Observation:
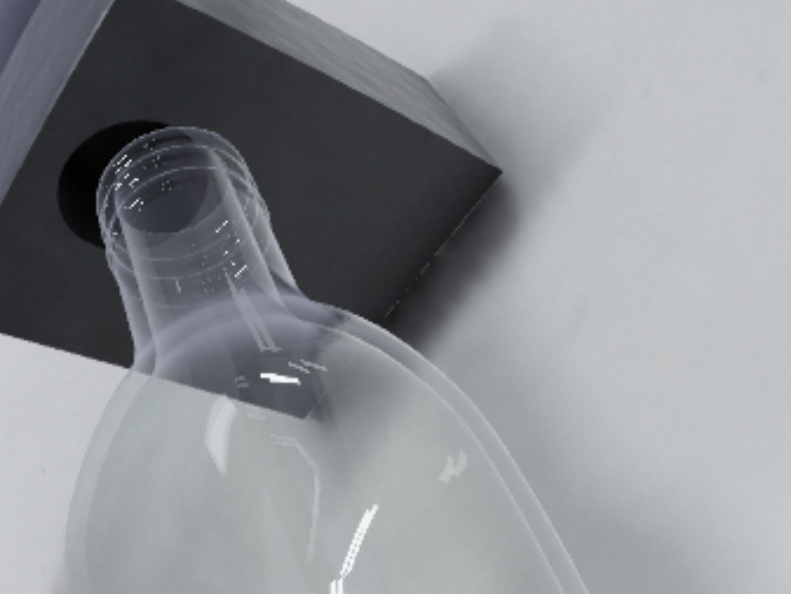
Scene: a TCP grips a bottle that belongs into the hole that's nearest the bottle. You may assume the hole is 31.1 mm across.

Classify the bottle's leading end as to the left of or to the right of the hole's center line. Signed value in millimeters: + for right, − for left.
7.0

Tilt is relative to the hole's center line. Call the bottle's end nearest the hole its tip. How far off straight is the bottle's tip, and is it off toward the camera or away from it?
5°, toward the camera

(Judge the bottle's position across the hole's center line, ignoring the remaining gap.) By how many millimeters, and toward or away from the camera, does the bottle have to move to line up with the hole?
3.9 mm away from the camera.

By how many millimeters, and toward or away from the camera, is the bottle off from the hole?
3.9 mm toward the camera.
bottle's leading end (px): (170, 187)
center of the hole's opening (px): (133, 188)
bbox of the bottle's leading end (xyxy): [95, 123, 243, 245]
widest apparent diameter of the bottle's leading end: 152 px
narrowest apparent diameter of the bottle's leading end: 117 px

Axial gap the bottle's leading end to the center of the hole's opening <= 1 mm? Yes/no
no
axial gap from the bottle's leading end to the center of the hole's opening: 10.3 mm
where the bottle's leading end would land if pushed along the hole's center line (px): (161, 161)
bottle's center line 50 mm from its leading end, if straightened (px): (229, 349)
